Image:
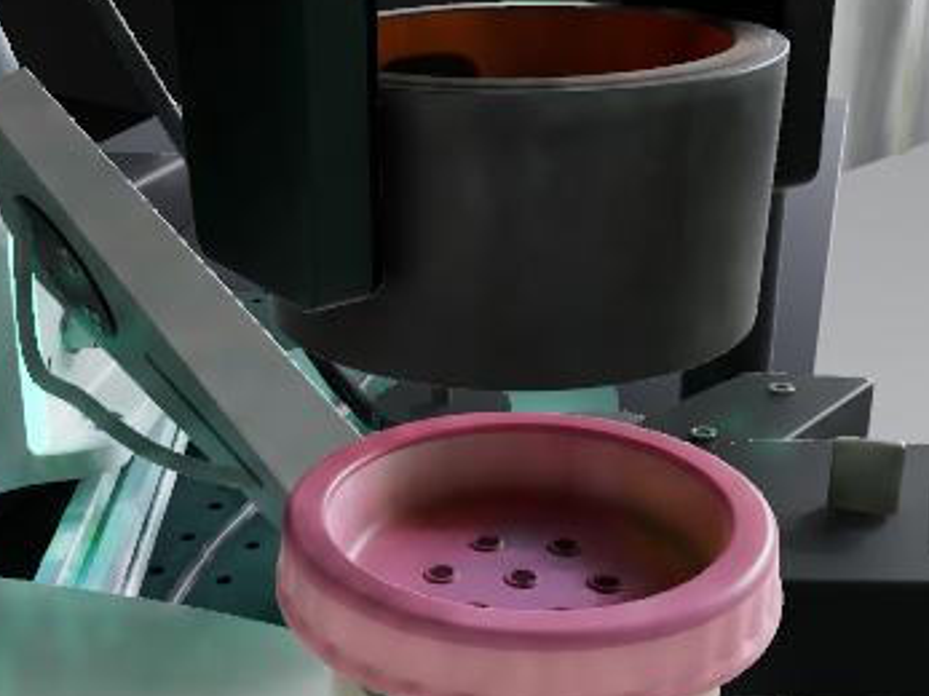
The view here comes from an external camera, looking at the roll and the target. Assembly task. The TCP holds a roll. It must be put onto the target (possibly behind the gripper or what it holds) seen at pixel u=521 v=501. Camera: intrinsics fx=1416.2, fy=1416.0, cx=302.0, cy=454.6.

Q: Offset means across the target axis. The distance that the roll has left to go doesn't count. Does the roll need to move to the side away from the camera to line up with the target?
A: No

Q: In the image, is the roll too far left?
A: Yes

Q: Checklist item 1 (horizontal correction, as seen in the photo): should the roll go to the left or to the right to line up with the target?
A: Right

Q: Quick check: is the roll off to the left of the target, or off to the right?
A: It's off to the left.
